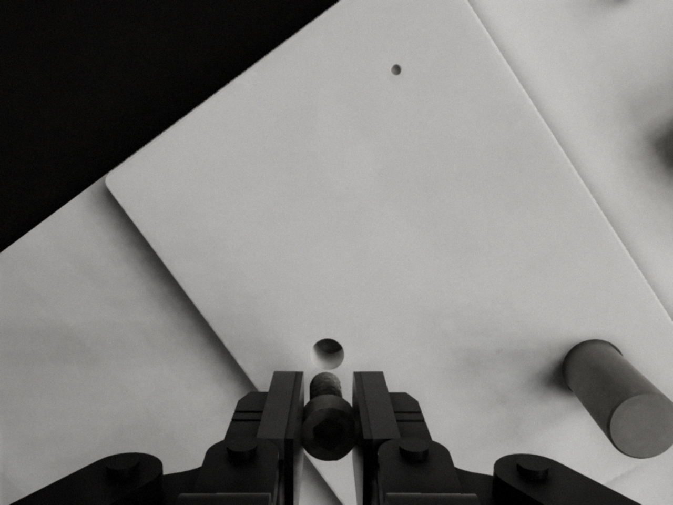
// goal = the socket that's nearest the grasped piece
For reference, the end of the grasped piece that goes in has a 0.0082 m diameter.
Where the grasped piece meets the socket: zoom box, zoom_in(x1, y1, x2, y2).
zoom_in(260, 320, 400, 460)
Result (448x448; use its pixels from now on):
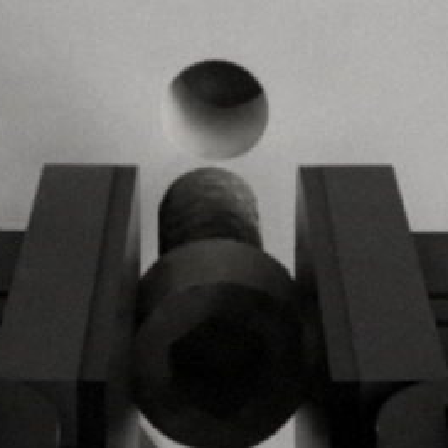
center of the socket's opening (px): (215, 110)
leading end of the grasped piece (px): (208, 214)
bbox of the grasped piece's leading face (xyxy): [158, 167, 258, 261]
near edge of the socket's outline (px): (224, 62)
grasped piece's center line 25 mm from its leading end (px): (218, 348)
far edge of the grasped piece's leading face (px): (199, 262)
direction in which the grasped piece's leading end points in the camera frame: [-0.04, -0.18, 0.98]
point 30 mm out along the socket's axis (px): (186, 247)
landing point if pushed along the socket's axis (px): (218, 160)
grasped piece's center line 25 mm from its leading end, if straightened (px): (182, 349)
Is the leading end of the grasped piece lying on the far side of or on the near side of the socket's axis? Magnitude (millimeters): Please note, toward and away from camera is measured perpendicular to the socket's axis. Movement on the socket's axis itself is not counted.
far side, 4.4 mm
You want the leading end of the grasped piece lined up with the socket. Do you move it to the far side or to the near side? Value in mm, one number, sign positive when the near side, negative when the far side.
4.4
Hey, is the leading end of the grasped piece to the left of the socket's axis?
no
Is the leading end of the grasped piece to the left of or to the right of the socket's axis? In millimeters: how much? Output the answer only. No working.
right, 1.1 mm
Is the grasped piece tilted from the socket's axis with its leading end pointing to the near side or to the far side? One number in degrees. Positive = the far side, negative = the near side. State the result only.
1
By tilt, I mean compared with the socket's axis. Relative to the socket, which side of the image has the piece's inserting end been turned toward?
Left
